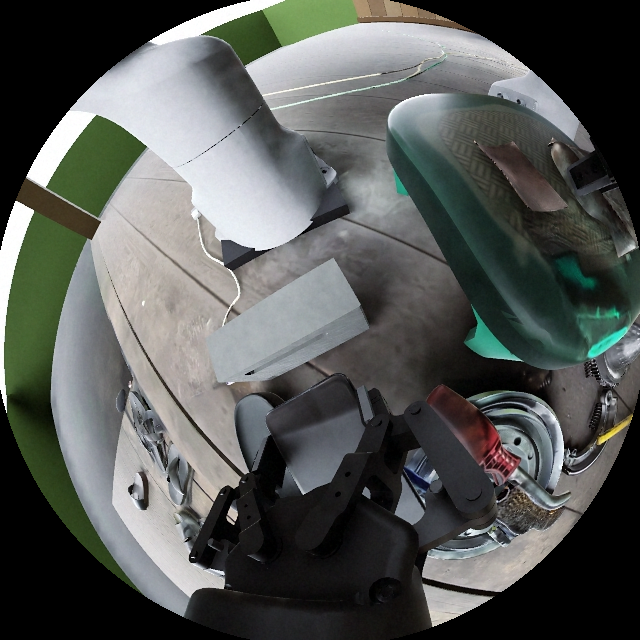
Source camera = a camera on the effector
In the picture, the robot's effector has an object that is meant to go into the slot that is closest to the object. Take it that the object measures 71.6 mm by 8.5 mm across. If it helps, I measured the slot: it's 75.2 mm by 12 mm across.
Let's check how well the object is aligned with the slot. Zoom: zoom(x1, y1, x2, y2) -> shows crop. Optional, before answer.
zoom(180, 260, 390, 470)
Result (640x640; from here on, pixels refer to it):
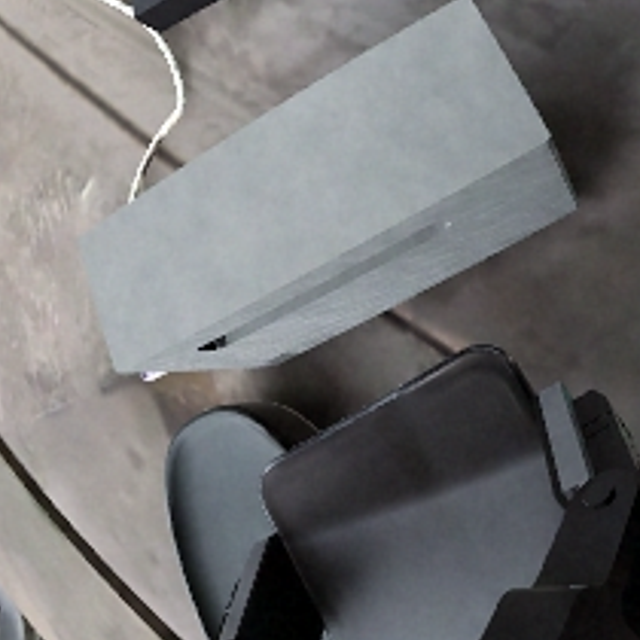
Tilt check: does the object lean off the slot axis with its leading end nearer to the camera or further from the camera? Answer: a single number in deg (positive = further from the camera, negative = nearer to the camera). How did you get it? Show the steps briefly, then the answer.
If it were straight, the object would be seen about 87° from end-on
It's seen about 80° from end-on
Its tail end leans 87 - 80 = 7° nearer to the camera, so its leading end points further from the camera
Answer: +7
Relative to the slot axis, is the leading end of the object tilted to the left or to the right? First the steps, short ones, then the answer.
Leading end at (366, 407)
50 mm back along its center line: (469, 598)
If it were straight, that would be at (456, 599)
The difference has a component of 11.5 px to the right
At about 4.45 px/mm, that's 11.5 / 4.45 = 2.6 mm
Its tail end leans asin(2.6 / 50) = 3° that way, so its leading end points to the left
Answer: left
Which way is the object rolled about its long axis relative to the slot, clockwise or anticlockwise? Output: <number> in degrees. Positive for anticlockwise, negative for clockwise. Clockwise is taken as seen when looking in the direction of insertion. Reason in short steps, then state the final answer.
Across its leading end, its midline runs from (264, 465) to (481, 338)
Matched to the slot, that would run from (264, 465) to (481, 338)
So it's rolled about 0°
Answer: 0
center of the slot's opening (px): (317, 292)
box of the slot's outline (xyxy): [195, 221, 449, 351]
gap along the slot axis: 31.7 mm
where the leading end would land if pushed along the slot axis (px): (313, 286)
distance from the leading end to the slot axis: 7.4 mm
